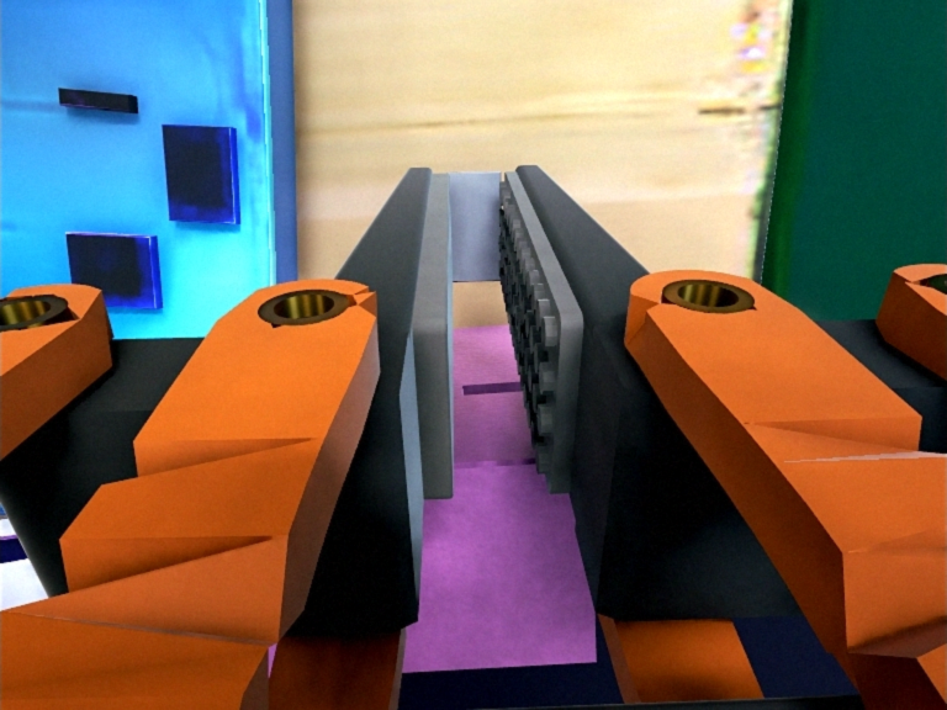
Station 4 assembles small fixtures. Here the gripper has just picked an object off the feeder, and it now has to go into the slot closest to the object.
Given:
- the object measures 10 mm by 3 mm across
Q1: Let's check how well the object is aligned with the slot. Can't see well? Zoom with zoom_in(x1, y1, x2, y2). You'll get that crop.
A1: zoom_in(370, 70, 710, 410)
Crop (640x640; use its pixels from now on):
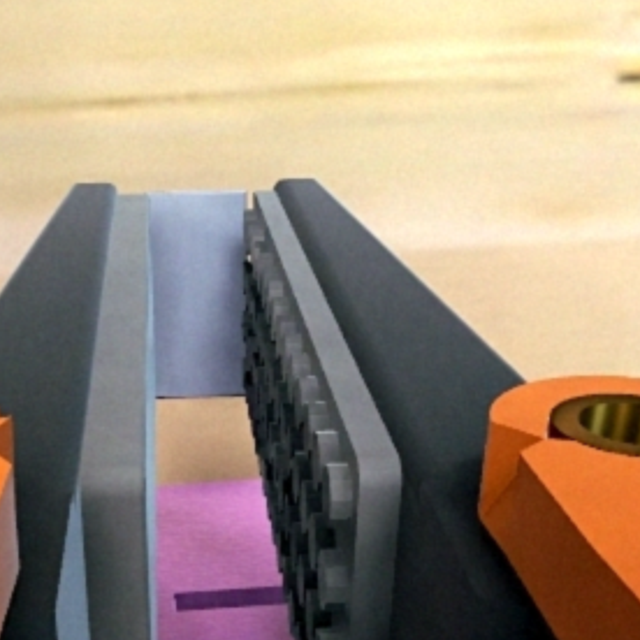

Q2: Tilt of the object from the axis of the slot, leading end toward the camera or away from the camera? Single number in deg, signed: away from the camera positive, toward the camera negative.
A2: 0

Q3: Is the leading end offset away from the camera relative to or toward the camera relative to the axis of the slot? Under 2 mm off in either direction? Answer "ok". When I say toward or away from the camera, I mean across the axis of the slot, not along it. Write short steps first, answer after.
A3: Leading end at (198, 396), slot at (238, 597)
Gap along the axis ≈ 20.2 mm
Pushed straight in, it lands at (212, 585)
Its miss has a component of 14.1 px away from the camera
Scale that way ≈ 2.84 px/mm
Offset = 14.1 / 2.84 = 5.0 mm
Final answer: Away

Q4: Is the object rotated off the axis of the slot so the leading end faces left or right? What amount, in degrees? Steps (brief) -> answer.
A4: Leading end at (198, 396)
20 mm back along its center line: (194, 191)
If it were straight, that would be at (183, 192)
The difference has a component of 11.1 px right
At about 10.24 px/mm, that's 11.1 / 10.24 = 1.1 mm
Its tail end leans asin(1.1 / 20) = 3° that way, so its leading end points left
Final answer: 3° left
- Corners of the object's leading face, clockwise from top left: (149, 395), (246, 393), (248, 396), (149, 399)
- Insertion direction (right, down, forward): [0.07, 0.97, 0.25]
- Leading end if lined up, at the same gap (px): (224, 400)
